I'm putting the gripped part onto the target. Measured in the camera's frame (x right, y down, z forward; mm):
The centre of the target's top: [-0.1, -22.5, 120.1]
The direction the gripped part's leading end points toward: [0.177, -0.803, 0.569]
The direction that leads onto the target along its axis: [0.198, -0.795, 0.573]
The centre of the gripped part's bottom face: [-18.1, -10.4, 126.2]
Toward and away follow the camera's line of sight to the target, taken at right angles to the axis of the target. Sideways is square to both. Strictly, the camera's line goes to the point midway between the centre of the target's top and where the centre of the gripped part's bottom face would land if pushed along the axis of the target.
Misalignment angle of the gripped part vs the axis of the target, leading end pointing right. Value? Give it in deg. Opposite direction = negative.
-1
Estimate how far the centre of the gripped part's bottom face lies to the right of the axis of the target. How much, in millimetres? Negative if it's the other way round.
-12
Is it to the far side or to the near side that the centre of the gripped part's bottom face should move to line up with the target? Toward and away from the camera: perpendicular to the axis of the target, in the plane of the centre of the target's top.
Near side
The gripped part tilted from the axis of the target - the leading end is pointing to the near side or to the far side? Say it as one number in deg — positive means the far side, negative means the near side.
0
